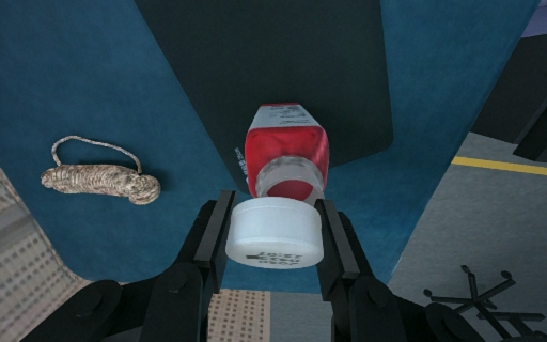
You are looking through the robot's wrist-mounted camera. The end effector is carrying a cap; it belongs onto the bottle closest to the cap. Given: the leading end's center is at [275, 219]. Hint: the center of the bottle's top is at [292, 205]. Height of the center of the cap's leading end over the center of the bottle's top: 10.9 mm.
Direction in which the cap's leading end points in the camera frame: [0.05, -0.78, 0.63]
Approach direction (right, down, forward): [0.01, -0.45, 0.89]
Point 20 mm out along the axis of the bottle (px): [295, 234]
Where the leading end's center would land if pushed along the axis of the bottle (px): [275, 204]
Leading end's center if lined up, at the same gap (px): [293, 219]
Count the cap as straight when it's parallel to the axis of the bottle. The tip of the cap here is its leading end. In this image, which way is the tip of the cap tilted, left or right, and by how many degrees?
Right, 4 degrees
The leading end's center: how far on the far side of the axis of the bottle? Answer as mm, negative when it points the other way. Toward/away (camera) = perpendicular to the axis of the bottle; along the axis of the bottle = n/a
-1.0
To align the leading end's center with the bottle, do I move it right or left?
Right
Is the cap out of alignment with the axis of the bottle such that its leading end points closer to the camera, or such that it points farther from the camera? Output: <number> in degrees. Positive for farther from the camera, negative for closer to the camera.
-24
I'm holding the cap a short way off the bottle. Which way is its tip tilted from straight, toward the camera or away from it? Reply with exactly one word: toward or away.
toward
